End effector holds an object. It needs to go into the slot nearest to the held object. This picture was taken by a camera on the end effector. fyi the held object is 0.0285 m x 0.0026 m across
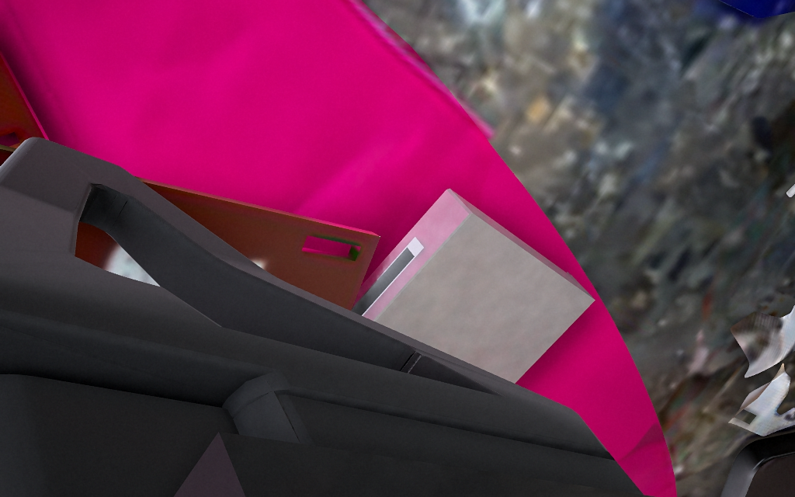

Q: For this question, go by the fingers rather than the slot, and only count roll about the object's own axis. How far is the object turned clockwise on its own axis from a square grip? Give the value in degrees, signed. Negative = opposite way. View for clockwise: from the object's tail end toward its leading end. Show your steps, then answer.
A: Across its leading end, its midline runs from (325, 360) to (376, 234)
Square in the fingers, that would run from (316, 351) to (386, 242)
So it's rolled about 14° counterclockwise
=> -14

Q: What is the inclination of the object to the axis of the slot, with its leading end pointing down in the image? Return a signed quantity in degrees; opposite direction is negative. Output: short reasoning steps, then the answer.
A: Leading end at (350, 298)
50 mm back along its center line: (129, 266)
If it were straight, that would be at (149, 200)
The difference has a component of 67.4 px down in the image
At about 6.27 px/mm, that's 67.4 / 6.27 = 10.7 mm
Its tail end leans asin(10.7 / 50) = 12° that way, so its leading end points up in the image
=> -12

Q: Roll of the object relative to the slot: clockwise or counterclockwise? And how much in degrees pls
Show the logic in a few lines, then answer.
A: Across its leading end, its midline runs from (325, 360) to (376, 234)
Matched to the slot, that would run from (315, 350) to (387, 243)
So it's rolled about 15° counterclockwise
=> 15° counterclockwise

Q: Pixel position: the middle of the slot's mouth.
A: (364, 303)

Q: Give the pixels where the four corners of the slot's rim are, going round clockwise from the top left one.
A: (407, 247), (414, 256), (323, 358), (317, 348)

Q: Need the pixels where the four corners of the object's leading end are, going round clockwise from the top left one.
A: (372, 231), (380, 236), (329, 363), (321, 358)

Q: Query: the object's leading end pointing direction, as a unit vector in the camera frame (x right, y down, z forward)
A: [0.67, 0.15, 0.73]

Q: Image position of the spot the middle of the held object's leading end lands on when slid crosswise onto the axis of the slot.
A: (352, 297)

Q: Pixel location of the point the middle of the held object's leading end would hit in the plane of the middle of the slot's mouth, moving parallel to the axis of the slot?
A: (363, 304)
